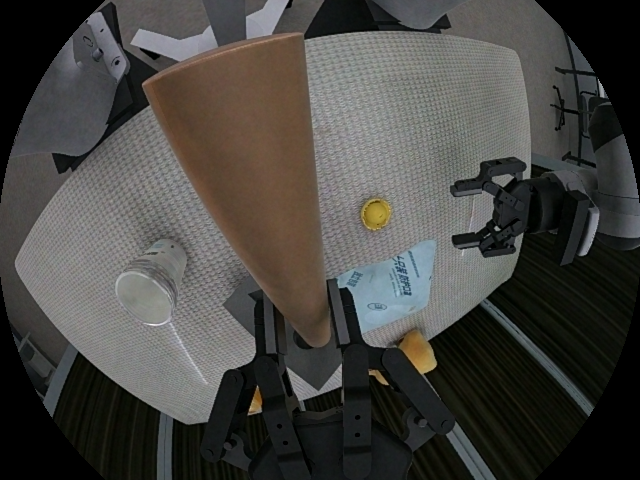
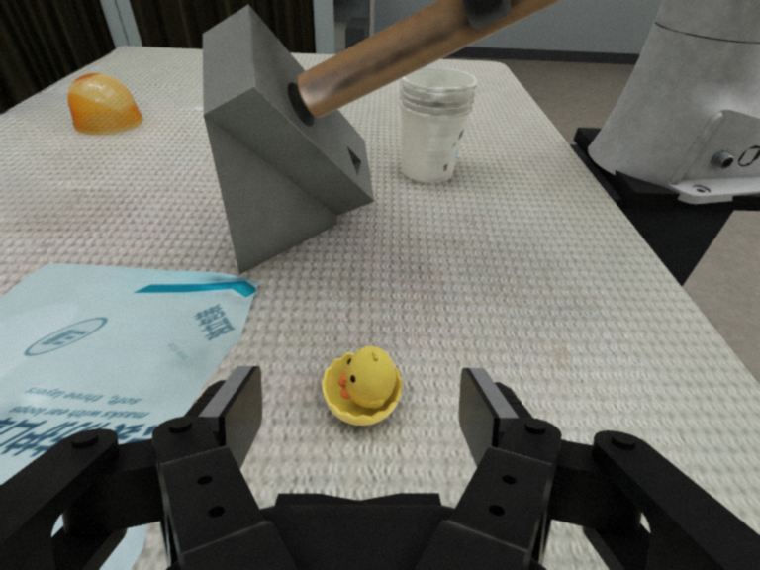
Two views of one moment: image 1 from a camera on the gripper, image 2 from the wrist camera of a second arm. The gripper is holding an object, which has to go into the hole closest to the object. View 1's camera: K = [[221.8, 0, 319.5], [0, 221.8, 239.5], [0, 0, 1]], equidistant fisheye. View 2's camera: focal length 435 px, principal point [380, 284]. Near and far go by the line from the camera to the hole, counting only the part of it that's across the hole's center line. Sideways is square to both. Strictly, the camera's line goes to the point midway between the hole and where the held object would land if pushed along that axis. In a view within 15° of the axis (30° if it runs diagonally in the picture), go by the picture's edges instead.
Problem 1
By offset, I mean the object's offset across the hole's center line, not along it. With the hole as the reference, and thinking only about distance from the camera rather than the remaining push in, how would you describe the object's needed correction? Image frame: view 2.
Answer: Further from the camera
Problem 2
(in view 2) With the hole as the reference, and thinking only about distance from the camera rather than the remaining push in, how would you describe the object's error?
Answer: Closer to the camera than the target
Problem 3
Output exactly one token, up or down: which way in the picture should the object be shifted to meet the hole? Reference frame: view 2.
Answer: down
